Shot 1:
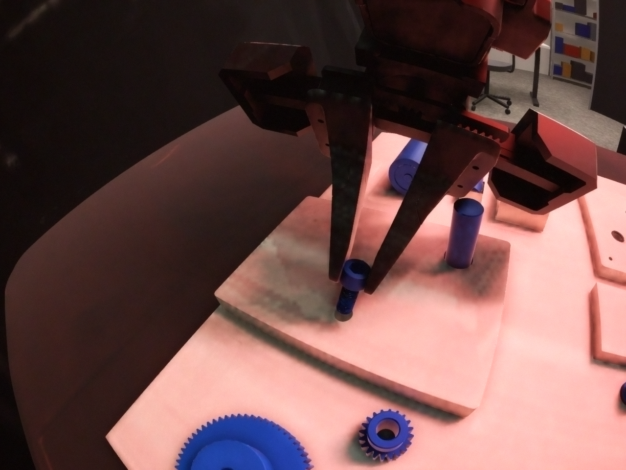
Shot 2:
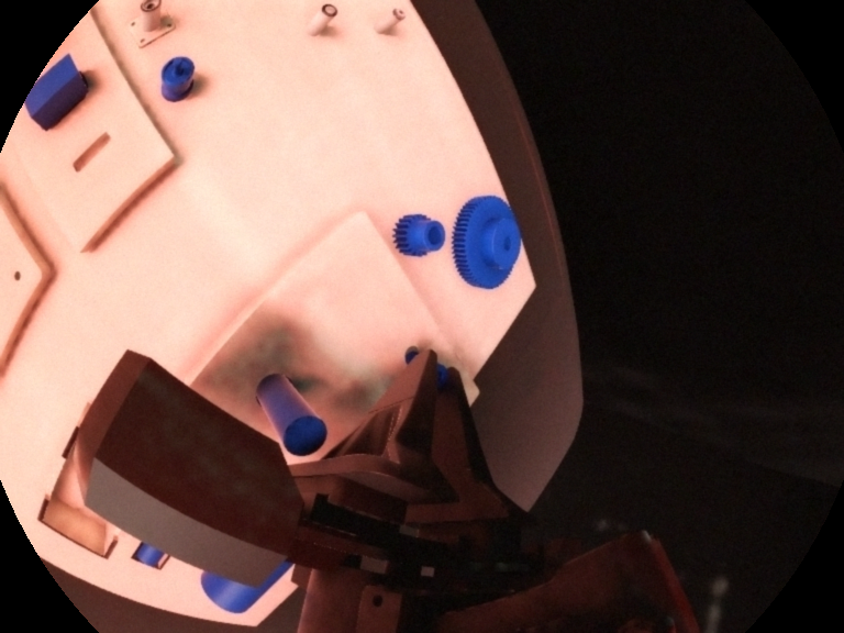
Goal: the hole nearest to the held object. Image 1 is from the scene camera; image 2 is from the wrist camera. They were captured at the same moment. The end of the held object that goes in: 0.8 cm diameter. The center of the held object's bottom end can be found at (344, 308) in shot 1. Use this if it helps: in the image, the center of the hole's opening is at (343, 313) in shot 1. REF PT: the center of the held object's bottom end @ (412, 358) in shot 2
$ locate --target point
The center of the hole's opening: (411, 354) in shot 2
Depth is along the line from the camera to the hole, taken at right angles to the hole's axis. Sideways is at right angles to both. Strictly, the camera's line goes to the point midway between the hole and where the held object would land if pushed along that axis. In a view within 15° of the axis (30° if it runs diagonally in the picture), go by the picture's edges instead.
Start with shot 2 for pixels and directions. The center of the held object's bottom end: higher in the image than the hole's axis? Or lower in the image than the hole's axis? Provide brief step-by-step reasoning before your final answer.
Leading end at (412, 358), hole at (411, 354)
Gap along the axis ≈ 1.8 mm
Pushed straight in, it lands at (410, 357)
Its miss has a component of 3.5 px toward the bottom of the picture
Scale that way ≈ 1.9 px/mm
Offset = 3.5 / 1.9 = 1.8 mm
Answer: lower

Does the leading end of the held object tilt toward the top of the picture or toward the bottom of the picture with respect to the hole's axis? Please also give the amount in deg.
up, 6 deg

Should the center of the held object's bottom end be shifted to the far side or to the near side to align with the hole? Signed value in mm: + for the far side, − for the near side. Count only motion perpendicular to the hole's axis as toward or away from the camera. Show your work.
Shot 2: leading end at (412, 358), hole at (411, 354)
Shot 1: leading end at (344, 308), hole at (343, 313)
Let g be the gap along the axis, d the offset away from shot 2's camera, and s the offset downward in shot 2
s ≈ 1.9 mm
In shot 2 it looks 1.1 mm out along the axis: 0.7 g + 0.72 d - 0.01 s = 1.1
In shot 1 it looks 0.7 mm across the axis (right is positive): -0.96 d + 0.29 s = 0.7
Solving: g = 1.8 mm, d = -0.2 mm
Answer: +0.2

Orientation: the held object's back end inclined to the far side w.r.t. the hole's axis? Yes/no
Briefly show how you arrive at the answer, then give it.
Leading end at (412, 358)
10 mm back along its center line: (419, 364)
If it were straight, that would be at (424, 364)
The difference has a component of 3.9 px to the near side
At about 1.38 px/mm, that's 3.9 / 1.38 = 2.8 mm
Its back end leans asin(2.8 / 10) = 16° that way, so its leading end points to the far side
Answer: no
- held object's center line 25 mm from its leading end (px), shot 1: (355, 273)
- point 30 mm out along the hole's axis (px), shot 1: (336, 273)
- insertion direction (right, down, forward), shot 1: [0.17, 0.75, 0.64]
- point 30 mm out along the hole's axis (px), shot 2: (453, 373)
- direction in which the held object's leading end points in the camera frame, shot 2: [-0.40, -0.19, 0.90]
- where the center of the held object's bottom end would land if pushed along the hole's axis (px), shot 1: (344, 310)

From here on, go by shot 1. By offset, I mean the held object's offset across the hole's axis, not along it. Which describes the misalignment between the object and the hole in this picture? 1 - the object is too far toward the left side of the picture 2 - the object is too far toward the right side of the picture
2

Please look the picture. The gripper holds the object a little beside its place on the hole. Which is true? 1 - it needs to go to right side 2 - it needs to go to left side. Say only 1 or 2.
2
